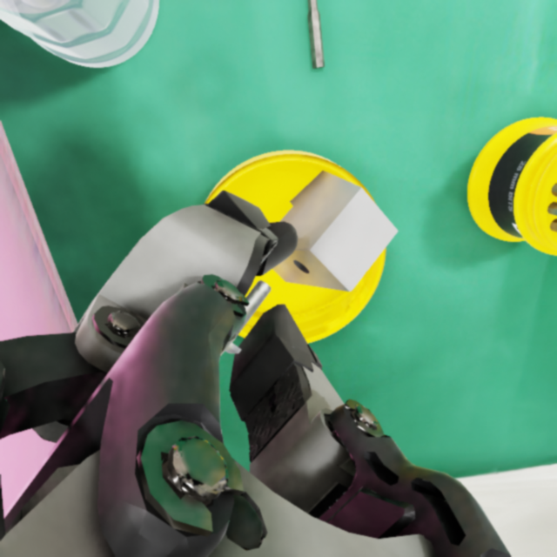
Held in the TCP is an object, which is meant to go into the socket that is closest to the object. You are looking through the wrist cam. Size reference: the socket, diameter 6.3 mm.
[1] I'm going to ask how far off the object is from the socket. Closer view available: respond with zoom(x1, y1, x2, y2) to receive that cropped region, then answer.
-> zoom(220, 230, 350, 360)
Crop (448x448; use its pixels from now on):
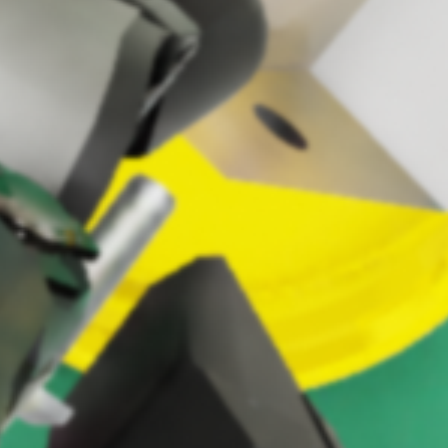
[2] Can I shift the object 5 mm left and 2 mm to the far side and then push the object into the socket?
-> No. That move goes the wrong way. Swing the object's back end 3.2° left, pivoting on its leading end. Shift the object 5 mm right and 2 mm to the far side. Then guide it straight in.
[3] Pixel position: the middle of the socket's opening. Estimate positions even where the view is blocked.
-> (280, 127)
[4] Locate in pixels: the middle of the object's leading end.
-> (157, 186)
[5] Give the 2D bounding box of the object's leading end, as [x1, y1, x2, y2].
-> [135, 169, 179, 203]
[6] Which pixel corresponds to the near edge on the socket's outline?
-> (287, 120)
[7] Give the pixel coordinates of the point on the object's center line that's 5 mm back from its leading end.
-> (123, 231)
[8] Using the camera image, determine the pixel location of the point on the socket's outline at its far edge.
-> (273, 134)
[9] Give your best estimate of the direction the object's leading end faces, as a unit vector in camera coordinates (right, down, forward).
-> [0.58, -0.79, 0.19]
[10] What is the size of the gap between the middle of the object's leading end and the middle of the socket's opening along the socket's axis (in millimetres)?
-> 12
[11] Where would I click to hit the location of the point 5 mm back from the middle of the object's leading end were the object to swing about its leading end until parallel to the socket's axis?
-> (121, 229)
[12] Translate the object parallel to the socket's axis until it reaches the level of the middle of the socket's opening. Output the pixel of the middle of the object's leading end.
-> (240, 88)
